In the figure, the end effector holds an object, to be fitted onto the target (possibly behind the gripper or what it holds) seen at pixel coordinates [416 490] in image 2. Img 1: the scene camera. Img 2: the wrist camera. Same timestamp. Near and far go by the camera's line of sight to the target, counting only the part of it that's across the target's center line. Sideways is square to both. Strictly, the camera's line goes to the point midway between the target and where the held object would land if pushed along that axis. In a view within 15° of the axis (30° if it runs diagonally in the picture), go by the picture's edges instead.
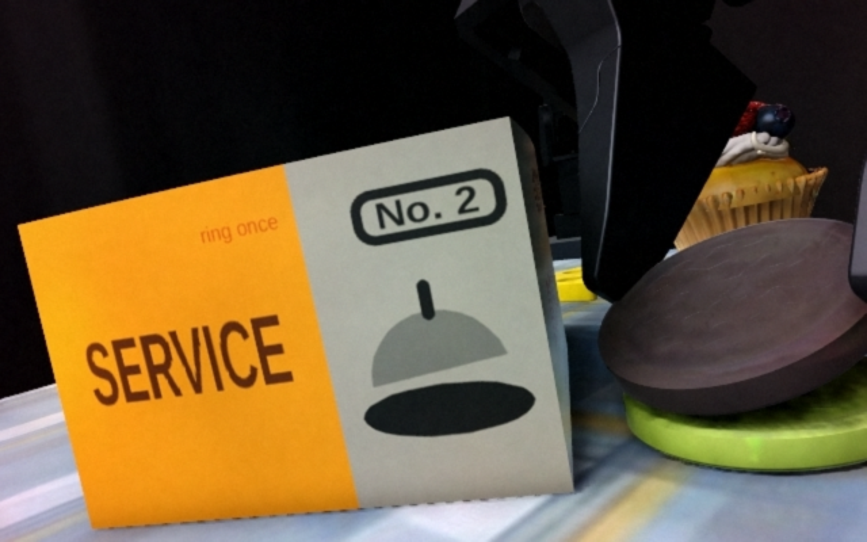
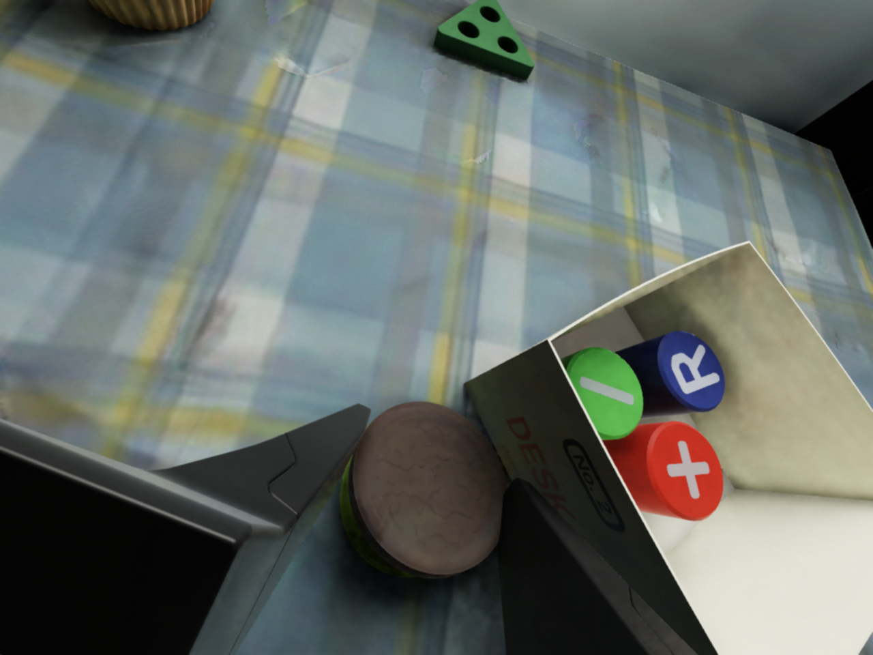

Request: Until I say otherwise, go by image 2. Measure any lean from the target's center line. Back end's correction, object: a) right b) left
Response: b
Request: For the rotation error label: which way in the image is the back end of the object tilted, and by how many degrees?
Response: Right, 9°
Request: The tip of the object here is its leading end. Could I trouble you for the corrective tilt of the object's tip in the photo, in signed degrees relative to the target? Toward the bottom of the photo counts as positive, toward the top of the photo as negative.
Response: -23°
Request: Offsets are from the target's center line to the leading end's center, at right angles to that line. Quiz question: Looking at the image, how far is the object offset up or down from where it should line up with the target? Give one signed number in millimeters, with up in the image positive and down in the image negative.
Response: +2.9 mm
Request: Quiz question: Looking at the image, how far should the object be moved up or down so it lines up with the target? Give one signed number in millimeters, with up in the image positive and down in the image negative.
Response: -2.9 mm
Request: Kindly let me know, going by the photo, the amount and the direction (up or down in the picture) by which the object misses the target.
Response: Up, 2.9 mm
